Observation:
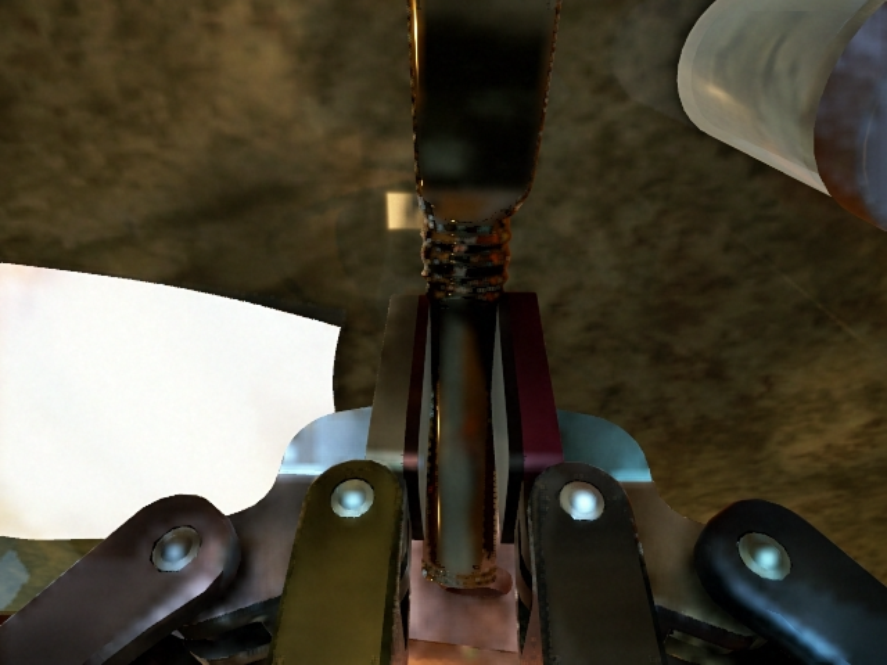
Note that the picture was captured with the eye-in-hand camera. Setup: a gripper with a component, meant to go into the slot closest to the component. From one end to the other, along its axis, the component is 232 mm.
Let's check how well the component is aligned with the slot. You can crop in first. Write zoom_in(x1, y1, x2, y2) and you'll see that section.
zoom_in(340, 415, 590, 665)
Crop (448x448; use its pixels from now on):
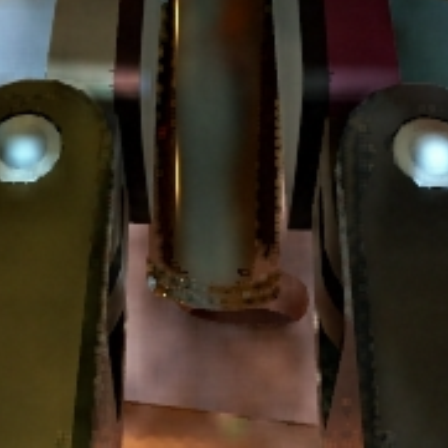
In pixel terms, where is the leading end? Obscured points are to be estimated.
[213, 287]
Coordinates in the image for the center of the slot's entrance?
[241, 294]
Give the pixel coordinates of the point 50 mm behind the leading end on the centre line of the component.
[216, 83]
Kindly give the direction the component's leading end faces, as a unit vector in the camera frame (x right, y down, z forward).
[0.01, 0.79, 0.61]
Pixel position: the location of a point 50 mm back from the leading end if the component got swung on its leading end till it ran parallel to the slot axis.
[207, 153]
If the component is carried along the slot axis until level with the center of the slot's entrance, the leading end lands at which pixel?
[214, 308]
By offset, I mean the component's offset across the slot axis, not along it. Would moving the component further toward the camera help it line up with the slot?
No
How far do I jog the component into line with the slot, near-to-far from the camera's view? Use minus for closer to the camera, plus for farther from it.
+2 mm
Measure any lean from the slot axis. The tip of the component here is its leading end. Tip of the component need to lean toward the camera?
No
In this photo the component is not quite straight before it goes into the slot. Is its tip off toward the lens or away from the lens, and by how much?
Toward the lens, 11°
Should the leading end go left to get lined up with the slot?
no
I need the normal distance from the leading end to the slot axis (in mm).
5 mm
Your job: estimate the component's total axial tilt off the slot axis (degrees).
11 degrees
